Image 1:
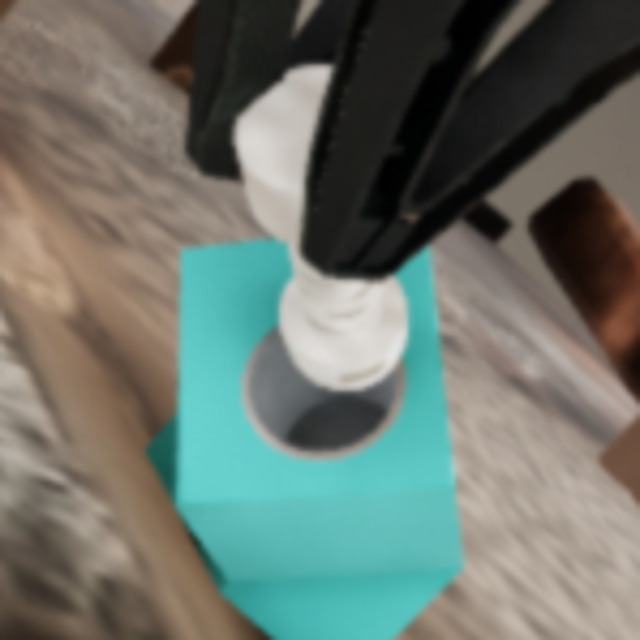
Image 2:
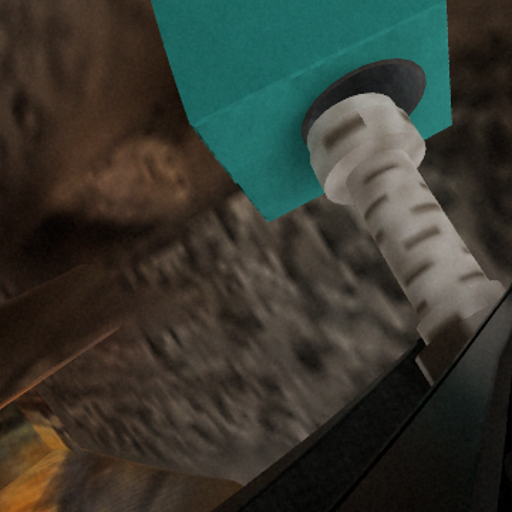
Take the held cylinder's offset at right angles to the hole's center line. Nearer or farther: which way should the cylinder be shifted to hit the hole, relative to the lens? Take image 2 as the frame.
Farther

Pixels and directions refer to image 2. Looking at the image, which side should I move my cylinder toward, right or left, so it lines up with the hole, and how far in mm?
Right, 3.8 mm

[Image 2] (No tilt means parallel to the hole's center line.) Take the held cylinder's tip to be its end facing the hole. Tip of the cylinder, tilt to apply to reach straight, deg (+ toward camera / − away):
3°

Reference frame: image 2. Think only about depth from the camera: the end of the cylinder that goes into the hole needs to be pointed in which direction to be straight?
Toward the camera
